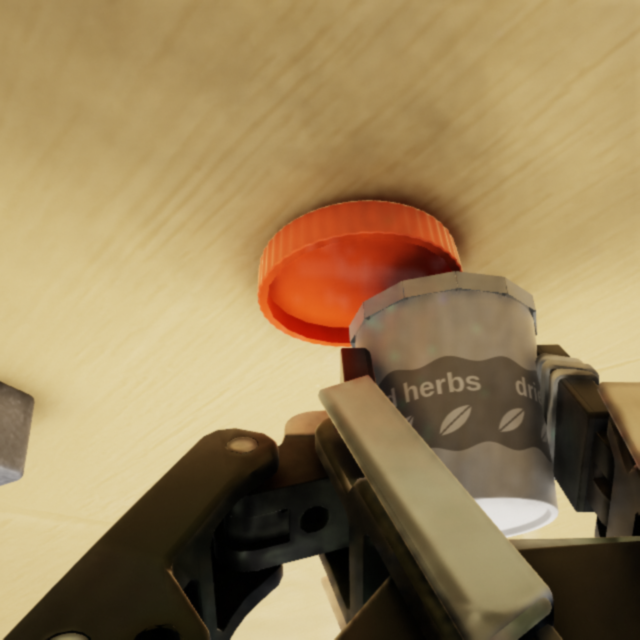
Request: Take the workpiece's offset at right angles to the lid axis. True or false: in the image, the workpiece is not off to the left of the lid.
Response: True
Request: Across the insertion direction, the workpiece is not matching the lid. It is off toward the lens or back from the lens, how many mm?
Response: Back from the lens, 4.4 mm.
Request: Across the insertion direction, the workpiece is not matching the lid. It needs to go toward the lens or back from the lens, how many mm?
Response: Toward the lens, 4.4 mm.
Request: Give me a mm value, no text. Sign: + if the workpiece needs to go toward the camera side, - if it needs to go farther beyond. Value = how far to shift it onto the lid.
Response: 4.4
